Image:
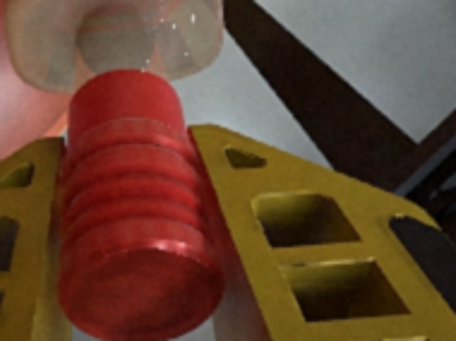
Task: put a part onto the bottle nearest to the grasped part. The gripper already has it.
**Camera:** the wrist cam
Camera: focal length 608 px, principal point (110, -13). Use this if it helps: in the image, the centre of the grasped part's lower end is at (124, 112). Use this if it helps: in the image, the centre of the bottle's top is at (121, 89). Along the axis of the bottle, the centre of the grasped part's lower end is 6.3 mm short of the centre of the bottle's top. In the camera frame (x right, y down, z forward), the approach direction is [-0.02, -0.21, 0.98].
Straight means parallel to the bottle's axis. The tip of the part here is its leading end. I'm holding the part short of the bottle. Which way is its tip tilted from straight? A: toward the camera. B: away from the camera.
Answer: A

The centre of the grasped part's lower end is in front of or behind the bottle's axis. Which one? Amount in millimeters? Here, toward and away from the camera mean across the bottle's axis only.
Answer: behind, 2 mm

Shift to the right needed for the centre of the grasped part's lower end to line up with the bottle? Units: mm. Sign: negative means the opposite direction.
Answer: 0
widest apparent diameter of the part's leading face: 113 px
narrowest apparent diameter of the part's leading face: 86 px
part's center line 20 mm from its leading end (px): (132, 199)
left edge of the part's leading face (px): (68, 117)
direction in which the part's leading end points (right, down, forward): [-0.04, -0.50, 0.87]
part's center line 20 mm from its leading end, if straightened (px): (131, 166)
